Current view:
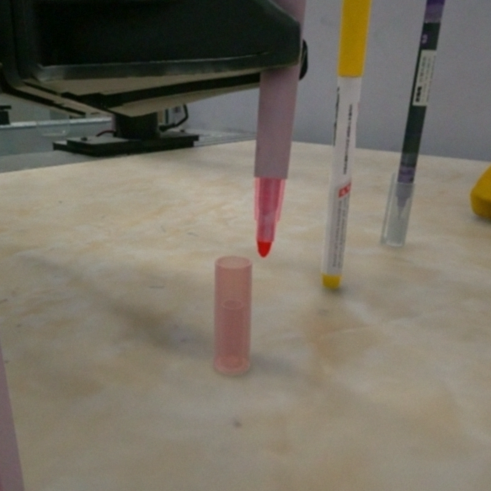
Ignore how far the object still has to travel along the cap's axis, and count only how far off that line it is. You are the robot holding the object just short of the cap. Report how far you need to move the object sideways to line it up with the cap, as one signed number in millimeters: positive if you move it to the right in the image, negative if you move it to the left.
-9.9 mm
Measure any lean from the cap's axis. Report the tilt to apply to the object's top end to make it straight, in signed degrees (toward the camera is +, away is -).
+11.9°
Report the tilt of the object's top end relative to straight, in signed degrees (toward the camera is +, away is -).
-11.9°
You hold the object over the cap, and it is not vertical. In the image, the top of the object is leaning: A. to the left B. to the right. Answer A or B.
B
